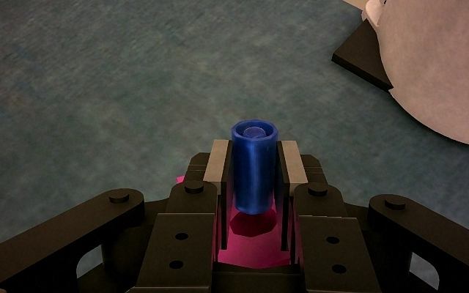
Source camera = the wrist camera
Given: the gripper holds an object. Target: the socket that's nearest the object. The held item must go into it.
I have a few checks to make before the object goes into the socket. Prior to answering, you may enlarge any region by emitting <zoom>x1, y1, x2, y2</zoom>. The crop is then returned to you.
<zoom>140, 103, 330, 293</zoom>
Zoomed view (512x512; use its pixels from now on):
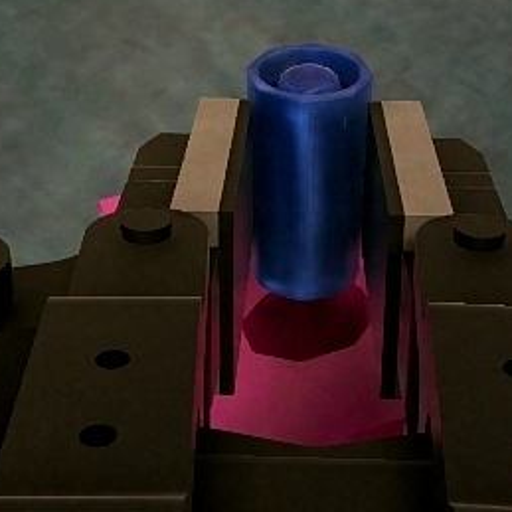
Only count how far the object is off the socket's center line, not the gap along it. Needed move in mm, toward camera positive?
-7.0 mm
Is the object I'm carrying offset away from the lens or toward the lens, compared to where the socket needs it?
It's offset toward the lens.
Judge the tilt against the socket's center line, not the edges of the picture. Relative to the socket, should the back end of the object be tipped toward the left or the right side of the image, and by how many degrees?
Toward the left side, 10.3 degrees
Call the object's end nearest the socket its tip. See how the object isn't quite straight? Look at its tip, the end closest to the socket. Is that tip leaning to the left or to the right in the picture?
Left
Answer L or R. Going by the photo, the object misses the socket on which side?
R
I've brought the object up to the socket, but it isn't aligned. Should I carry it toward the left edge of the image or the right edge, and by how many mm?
The left edge, 1.0 mm
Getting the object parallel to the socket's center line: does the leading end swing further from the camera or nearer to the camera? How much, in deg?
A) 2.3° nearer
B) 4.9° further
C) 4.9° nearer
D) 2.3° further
C
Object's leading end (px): (304, 267)
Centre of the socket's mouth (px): (308, 318)
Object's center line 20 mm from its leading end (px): (307, 144)
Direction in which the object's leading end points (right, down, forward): [0.00, 0.87, 0.48]
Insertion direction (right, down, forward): [0.19, 0.89, 0.41]
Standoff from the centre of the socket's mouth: 13.2 mm
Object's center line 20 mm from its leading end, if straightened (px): (279, 142)
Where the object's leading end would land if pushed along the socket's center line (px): (320, 344)
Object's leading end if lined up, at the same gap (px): (292, 244)
